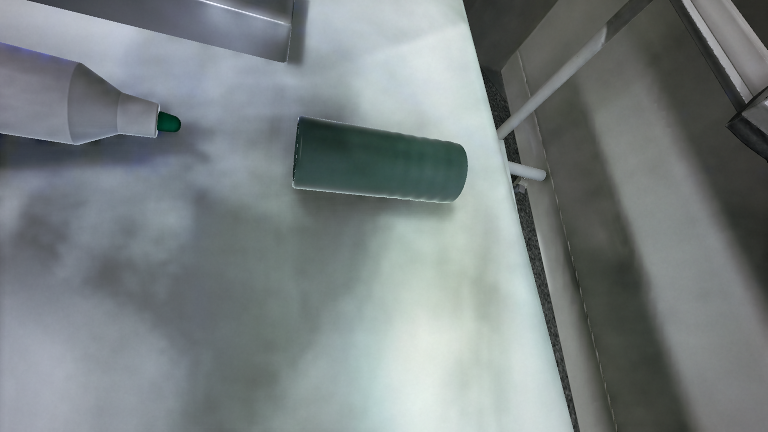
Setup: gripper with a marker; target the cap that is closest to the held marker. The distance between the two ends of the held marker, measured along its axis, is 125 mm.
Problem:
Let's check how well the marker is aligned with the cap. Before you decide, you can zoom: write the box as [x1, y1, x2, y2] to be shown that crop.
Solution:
[0, 0, 420, 420]
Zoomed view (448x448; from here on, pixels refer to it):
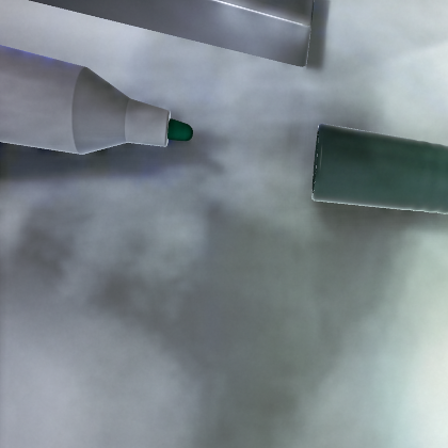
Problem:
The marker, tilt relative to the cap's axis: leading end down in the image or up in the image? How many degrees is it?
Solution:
4° down
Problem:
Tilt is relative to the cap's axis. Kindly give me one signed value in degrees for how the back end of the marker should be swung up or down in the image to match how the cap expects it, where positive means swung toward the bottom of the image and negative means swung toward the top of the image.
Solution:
+4°
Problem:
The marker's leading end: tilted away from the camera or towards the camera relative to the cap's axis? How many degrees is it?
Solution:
14° away
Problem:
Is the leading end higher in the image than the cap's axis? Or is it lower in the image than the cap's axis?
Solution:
Higher
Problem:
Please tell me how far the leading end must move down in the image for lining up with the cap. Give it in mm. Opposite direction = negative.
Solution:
2
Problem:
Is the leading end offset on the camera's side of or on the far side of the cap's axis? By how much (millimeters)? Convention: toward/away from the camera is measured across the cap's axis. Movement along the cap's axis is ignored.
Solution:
Unclear from this view: somewhere between 12 mm to the camera's side and 12 mm to the far side. I'd look again from closer, or from another side.
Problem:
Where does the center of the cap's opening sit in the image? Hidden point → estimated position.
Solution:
(315, 162)
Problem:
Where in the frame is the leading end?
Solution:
(192, 133)
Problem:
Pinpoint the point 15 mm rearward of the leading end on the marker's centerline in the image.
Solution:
(93, 113)
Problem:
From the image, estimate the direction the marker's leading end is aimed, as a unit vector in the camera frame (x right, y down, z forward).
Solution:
[0.83, 0.09, 0.54]
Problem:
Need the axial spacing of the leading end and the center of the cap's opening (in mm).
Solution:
24
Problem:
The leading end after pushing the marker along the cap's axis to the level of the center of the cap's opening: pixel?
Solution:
(316, 152)
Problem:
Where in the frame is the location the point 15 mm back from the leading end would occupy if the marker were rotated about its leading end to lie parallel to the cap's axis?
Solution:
(101, 120)
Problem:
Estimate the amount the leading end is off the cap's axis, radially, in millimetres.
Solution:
2
